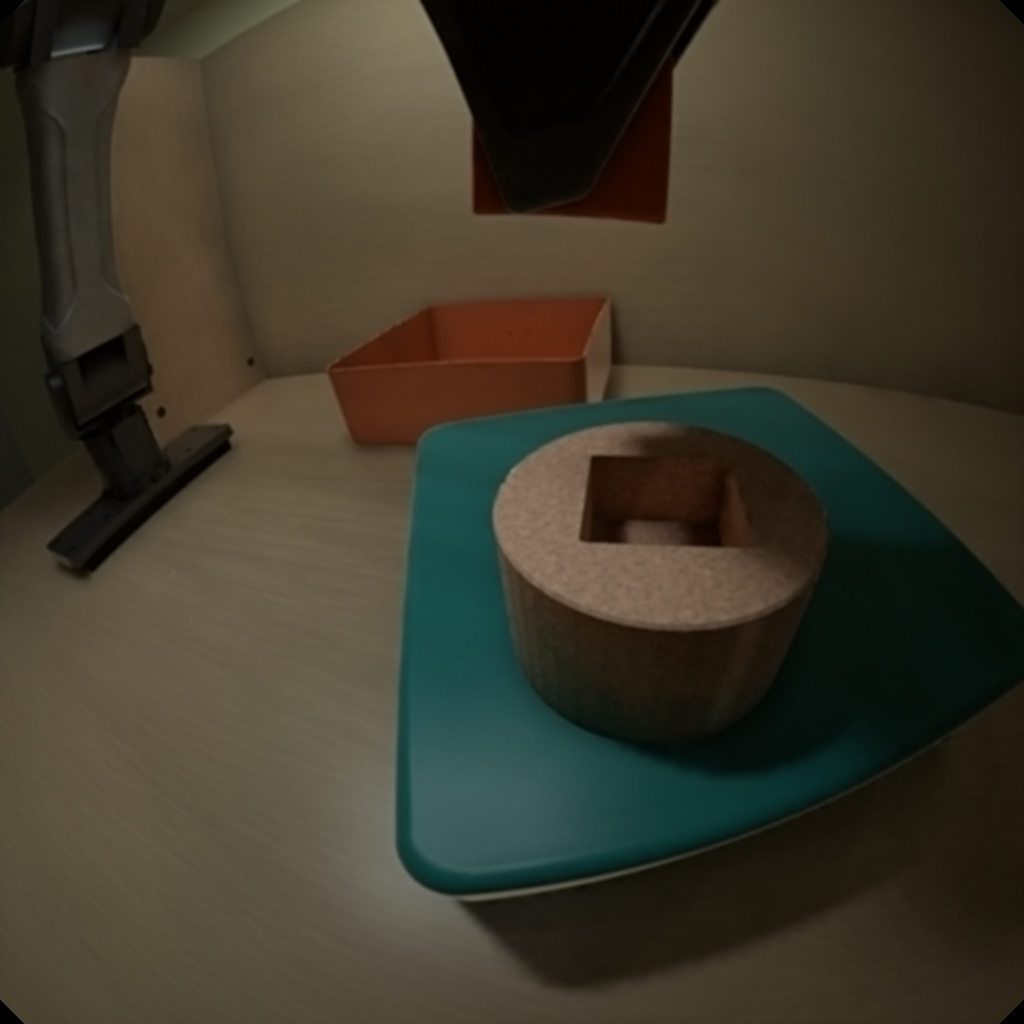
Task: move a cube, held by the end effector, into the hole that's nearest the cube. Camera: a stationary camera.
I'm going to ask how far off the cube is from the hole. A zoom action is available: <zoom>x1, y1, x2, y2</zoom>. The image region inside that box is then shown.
<zoom>360, 110, 850, 600</zoom>
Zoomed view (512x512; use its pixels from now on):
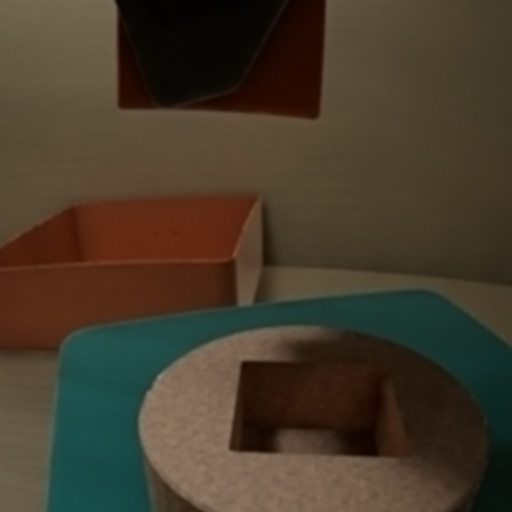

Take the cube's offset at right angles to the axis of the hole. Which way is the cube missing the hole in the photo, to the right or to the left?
It's missing it to the left.

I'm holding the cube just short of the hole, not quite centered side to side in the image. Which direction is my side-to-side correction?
Rightward.

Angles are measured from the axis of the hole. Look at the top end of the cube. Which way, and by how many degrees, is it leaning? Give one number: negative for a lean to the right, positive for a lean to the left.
-6°

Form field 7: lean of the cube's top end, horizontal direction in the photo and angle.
Right, 6°

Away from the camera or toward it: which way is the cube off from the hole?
away

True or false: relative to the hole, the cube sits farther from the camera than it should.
True

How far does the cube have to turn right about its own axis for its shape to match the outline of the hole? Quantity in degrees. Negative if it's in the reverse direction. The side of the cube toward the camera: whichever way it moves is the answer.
-9

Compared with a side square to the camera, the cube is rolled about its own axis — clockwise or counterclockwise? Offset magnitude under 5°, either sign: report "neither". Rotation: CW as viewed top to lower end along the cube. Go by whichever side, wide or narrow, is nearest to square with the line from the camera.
neither
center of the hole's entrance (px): (317, 402)
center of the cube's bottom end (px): (213, 110)
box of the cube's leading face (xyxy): [116, 107, 321, 121]
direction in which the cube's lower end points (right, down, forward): [-0.01, 0.81, 0.59]
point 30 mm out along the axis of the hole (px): (325, 244)
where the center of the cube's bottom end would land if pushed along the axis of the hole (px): (229, 363)
